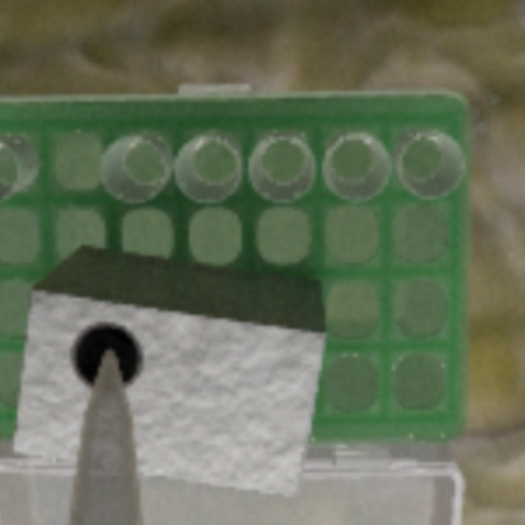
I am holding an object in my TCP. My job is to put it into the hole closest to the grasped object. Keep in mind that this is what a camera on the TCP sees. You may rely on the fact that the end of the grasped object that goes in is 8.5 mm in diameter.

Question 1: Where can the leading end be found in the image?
(109, 353)
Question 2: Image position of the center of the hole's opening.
(106, 357)
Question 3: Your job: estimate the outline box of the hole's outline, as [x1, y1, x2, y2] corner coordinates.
[75, 326, 138, 388]
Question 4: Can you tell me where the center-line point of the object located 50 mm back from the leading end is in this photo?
(107, 456)
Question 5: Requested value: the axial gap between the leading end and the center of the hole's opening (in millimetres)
2.3 mm
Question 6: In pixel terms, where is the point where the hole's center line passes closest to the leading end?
(105, 360)
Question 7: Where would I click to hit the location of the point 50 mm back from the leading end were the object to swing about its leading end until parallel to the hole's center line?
(61, 427)
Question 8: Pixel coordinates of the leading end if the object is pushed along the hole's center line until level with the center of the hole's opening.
(111, 350)
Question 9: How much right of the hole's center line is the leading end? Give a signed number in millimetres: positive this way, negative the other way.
0.9
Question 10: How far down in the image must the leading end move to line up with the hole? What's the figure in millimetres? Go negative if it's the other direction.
1.5
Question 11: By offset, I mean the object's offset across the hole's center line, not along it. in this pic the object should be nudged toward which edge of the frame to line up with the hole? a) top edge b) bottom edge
b
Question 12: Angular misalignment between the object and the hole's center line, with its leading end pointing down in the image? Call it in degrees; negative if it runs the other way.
-5
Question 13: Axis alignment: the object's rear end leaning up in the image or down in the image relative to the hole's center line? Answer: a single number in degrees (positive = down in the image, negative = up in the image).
5
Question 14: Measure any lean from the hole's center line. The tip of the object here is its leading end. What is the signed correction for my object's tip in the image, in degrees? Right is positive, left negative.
8°
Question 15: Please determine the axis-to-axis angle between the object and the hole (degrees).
10 degrees
